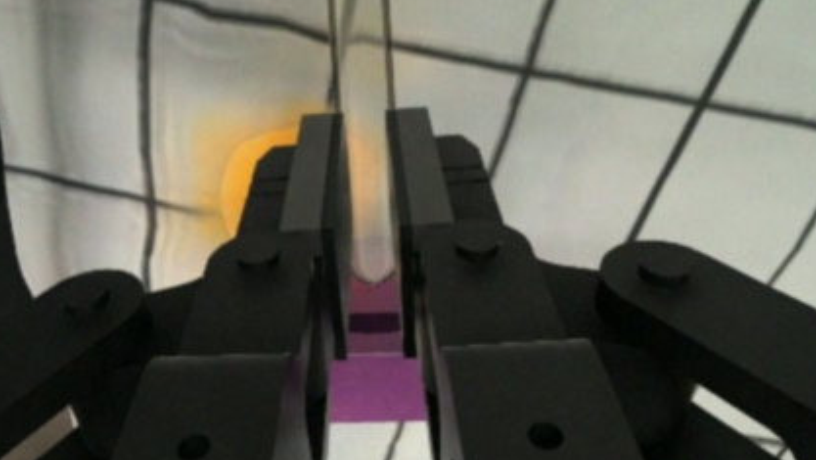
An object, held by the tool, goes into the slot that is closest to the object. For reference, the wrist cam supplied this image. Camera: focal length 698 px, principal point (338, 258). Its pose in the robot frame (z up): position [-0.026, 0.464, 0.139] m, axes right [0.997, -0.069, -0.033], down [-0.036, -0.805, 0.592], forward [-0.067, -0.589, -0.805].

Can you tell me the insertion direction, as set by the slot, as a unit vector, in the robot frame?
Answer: [0.00, -1.00, 0.00]
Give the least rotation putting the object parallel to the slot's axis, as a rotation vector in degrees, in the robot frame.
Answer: [13, 0, -1]
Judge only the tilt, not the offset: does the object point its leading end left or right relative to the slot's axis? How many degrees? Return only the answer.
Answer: 0°
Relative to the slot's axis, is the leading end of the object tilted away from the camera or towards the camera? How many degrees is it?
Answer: Towards, 13°
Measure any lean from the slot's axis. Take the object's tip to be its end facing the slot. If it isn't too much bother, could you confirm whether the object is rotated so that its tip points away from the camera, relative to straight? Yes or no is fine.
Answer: No
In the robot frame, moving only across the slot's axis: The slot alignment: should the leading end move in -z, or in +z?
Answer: -z
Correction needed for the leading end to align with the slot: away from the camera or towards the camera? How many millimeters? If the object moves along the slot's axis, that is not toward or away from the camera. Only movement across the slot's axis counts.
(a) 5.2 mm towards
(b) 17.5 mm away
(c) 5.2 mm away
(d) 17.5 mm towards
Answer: c
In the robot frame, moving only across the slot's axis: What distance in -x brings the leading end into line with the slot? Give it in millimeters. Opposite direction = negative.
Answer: 0.2
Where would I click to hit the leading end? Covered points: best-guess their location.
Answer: (374, 284)
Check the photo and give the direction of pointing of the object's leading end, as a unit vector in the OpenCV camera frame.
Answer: [0.07, 0.92, 0.40]
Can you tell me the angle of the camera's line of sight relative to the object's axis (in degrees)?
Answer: 64°
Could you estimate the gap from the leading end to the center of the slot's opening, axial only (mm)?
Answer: 14.2 mm
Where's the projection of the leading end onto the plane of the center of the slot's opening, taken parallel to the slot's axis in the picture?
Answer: (377, 340)
